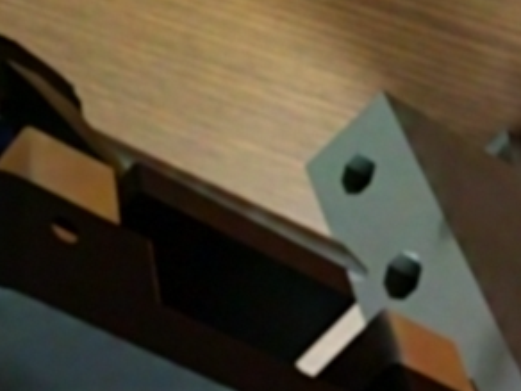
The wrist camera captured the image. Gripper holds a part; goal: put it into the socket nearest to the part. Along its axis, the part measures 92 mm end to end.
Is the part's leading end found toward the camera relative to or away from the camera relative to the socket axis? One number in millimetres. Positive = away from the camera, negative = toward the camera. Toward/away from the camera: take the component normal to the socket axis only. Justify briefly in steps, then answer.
Leading end at [364, 274], socket at [402, 276]
Gap along the axis ≈ 12.3 mm
Pushed straight in, it lands at [410, 298]
Its miss has a component of 16.8 px toward the camera
Scale that way ≈ 3.95 px/mm
Offset = 16.8 / 3.95 = 4.3 mm
Answer: -4.3
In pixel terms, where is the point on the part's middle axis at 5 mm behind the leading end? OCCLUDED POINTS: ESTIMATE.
[343, 265]
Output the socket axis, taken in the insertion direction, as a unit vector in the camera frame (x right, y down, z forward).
[0.78, 0.47, 0.42]
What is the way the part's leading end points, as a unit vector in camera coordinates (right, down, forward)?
[0.81, 0.44, 0.38]
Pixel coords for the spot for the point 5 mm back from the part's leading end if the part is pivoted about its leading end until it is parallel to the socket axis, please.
[344, 264]
